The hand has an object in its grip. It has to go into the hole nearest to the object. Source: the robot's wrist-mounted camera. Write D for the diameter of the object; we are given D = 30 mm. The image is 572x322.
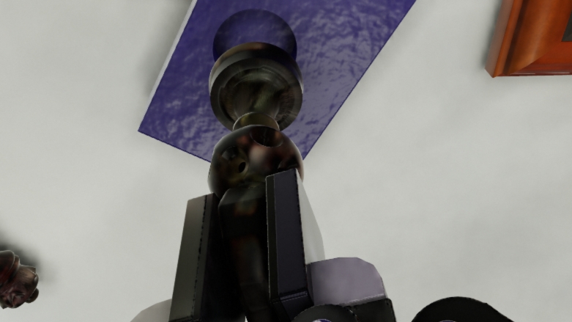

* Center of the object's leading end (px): (256,84)
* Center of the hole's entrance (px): (255,51)
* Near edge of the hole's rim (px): (253,8)
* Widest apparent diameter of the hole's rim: 84 px
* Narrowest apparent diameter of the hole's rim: 81 px
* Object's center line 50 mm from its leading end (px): (256,188)
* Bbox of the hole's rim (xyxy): [212, 8, 296, 90]
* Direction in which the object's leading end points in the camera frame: [-0.03, -0.70, 0.71]
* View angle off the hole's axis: 22 deg
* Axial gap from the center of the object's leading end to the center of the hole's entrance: 31.2 mm
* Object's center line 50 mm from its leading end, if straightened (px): (258,173)
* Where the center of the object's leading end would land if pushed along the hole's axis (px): (255,46)
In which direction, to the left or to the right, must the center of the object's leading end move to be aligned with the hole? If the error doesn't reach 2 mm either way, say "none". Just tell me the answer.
none
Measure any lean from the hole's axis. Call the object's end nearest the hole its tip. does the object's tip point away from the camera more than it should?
no
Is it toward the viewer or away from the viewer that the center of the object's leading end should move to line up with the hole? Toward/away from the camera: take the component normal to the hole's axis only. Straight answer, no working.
Away
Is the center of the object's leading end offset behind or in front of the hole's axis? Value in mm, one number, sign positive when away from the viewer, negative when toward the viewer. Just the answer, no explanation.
-2.0
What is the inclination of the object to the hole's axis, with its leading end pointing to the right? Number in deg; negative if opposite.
1
